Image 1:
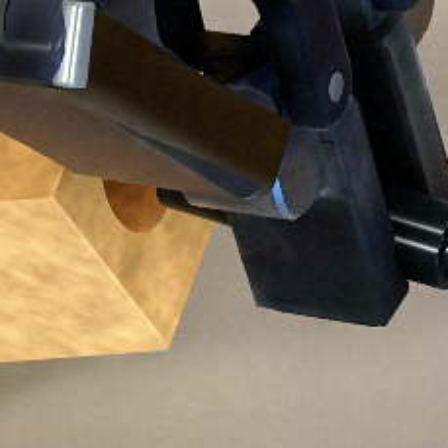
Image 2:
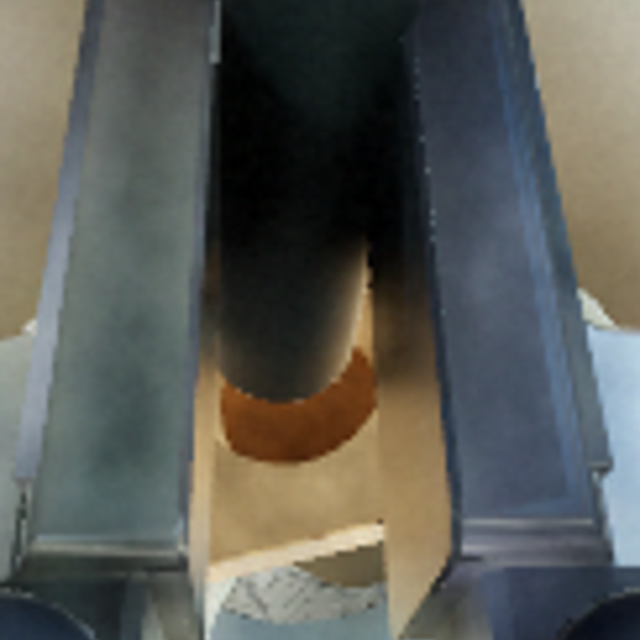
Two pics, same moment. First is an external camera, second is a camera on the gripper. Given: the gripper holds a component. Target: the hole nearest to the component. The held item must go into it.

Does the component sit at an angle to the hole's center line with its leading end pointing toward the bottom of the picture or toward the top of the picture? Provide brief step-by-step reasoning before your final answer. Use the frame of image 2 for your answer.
Leading end at (279, 332)
30 mm back along its center line: (311, 72)
If it were straight, that would be at (249, 224)
The difference has a component of 161.8 px toward the top of the picture
At about 16.13 px/mm, that's 161.8 / 16.13 = 10.0 mm
Its back end leans asin(10.0 / 30) = 19° that way, so its leading end points toward the bottom of the picture
=> down
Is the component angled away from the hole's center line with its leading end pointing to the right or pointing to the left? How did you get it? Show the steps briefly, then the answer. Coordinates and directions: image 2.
Leading end at (279, 332)
30 mm back along its center line: (311, 72)
If it were straight, that would be at (249, 224)
The difference has a component of 56.8 px to the right
At about 16.86 px/mm, that's 56.8 / 16.86 = 3.4 mm
Its back end leans asin(3.4 / 30) = 7° that way, so its leading end points to the left
=> left
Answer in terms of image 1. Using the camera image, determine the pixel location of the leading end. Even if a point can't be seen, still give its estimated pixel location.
(175, 166)
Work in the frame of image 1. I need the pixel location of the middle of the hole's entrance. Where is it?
(136, 170)
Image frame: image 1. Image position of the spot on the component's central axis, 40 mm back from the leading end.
(427, 240)
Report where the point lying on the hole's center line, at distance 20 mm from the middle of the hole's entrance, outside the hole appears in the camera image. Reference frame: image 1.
(255, 158)
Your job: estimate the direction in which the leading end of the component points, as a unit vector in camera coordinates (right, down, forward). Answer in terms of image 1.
[-0.88, -0.27, 0.40]
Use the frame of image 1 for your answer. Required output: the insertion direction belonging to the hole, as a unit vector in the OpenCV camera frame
[-0.84, 0.06, 0.54]
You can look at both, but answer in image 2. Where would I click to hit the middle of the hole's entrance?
(285, 348)
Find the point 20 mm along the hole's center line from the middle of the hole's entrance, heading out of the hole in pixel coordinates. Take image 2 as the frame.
(269, 293)
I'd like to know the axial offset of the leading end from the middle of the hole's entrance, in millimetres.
6.5 mm
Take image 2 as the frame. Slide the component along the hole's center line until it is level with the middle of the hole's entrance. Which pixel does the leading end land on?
(284, 347)
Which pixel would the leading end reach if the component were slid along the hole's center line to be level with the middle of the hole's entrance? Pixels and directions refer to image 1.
(136, 170)
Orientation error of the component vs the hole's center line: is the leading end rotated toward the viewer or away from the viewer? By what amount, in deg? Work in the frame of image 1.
toward, 6 degrees
